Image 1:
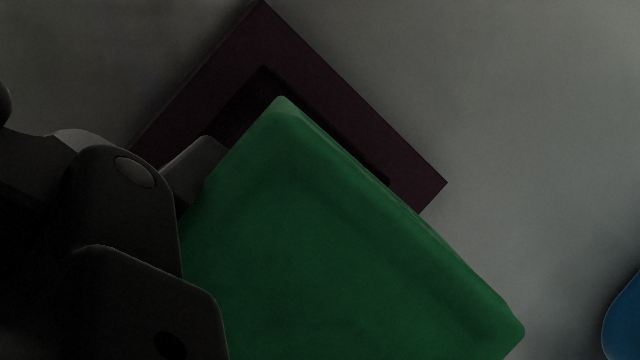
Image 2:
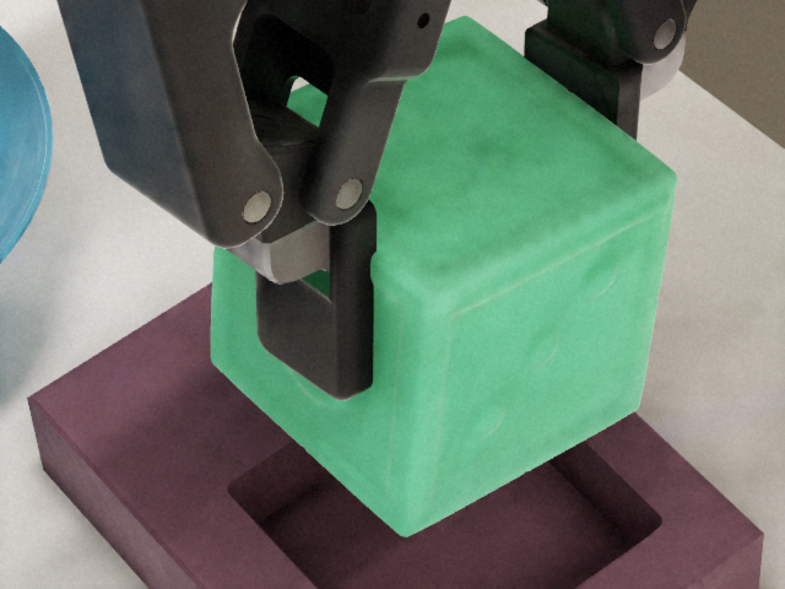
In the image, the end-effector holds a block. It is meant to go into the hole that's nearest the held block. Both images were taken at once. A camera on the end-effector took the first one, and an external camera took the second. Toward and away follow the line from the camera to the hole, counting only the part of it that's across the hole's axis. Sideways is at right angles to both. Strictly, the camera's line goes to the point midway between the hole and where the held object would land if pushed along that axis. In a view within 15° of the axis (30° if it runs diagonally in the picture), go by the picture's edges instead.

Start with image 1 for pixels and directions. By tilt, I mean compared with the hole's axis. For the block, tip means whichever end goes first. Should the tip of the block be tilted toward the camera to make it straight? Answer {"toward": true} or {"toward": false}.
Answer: {"toward": true}
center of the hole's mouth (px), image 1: (270, 194)
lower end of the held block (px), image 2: (424, 387)
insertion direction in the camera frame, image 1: [-0.24, -0.27, 0.93]
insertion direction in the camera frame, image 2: [0.04, 0.62, 0.78]

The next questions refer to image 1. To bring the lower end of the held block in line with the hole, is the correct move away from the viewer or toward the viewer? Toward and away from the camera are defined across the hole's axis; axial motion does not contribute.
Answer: toward
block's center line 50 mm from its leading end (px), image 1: (290, 348)
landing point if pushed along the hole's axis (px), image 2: (430, 500)

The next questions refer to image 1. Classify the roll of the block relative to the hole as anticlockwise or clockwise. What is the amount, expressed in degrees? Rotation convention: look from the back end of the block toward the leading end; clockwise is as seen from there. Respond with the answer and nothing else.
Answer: anticlockwise, 1 degree

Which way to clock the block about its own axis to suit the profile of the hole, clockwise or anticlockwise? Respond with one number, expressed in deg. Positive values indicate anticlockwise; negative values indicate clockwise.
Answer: -1
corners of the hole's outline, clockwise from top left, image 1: (263, 60), (393, 181), (276, 311), (132, 208)
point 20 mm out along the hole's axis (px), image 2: (440, 439)
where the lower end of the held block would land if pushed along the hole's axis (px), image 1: (268, 202)
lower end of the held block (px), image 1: (290, 244)
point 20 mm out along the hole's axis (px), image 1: (281, 215)
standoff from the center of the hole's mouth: 0.0343 m

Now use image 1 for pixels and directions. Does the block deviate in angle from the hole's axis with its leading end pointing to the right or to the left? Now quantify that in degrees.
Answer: right, 8 degrees

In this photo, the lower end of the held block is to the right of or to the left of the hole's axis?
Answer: left

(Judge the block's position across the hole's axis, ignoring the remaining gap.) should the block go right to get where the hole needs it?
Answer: yes
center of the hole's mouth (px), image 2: (443, 504)
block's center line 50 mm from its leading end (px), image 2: (442, 161)
